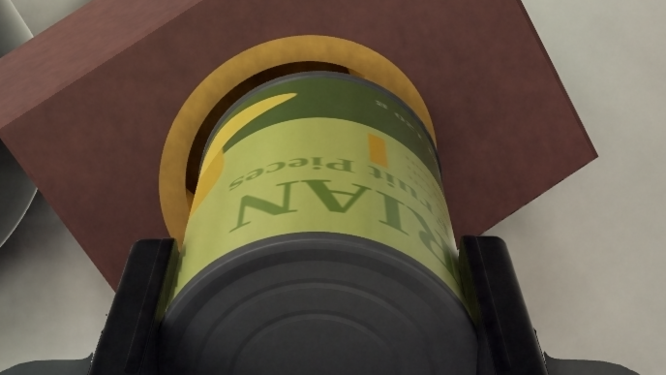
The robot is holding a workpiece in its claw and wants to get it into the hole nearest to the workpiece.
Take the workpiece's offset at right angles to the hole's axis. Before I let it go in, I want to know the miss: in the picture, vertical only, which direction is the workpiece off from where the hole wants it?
Up
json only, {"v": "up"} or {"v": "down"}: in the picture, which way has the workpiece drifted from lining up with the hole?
{"v": "up"}
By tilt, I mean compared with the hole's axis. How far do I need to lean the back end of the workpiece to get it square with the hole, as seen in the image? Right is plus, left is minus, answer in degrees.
16°
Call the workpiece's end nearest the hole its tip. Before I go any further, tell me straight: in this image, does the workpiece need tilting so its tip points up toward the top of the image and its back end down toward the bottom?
No
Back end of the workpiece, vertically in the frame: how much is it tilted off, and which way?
5°, down
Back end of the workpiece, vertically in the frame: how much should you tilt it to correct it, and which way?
5°, up
